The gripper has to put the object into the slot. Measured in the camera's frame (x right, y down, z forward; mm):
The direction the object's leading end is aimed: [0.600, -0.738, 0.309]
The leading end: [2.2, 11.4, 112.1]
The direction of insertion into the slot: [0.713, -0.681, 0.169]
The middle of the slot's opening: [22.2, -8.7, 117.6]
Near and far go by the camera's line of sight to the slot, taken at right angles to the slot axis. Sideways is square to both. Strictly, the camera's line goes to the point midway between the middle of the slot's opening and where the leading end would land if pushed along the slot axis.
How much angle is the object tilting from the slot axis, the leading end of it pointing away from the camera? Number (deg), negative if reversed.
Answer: 8
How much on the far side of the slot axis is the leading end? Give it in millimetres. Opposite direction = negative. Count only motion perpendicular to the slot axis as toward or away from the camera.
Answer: -0.6
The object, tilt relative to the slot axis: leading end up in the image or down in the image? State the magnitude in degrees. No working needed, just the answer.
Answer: up, 8°
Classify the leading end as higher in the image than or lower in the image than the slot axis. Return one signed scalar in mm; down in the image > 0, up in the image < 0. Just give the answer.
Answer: 0.8
